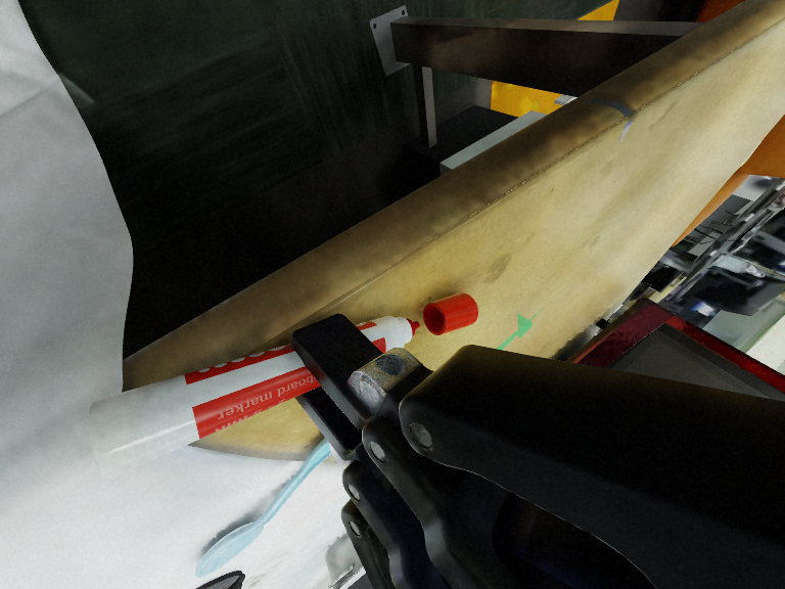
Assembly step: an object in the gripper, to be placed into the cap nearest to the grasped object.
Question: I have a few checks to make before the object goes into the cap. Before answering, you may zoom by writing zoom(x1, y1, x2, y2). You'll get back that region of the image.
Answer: zoom(350, 270, 470, 390)
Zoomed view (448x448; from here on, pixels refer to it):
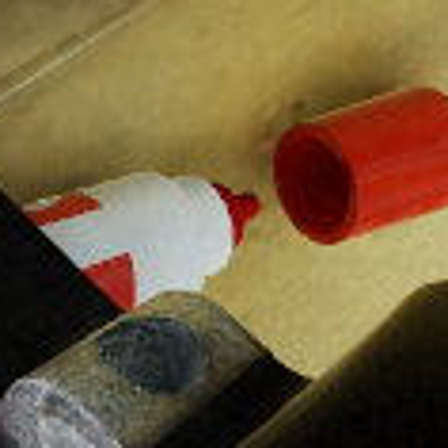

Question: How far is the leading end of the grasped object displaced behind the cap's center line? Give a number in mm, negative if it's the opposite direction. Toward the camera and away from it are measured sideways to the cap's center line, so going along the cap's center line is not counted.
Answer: 4

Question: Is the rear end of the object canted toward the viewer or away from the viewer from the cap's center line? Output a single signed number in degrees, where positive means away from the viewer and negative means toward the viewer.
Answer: -6.7
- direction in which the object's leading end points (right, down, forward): [0.75, -0.18, 0.64]
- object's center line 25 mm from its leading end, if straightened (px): (90, 257)
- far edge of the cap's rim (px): (282, 194)
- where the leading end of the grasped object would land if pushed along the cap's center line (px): (293, 190)
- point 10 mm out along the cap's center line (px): (254, 203)
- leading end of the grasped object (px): (252, 204)
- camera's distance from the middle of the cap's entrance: 13.4 cm
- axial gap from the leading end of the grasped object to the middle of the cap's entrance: 7 mm
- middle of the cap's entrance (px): (312, 184)
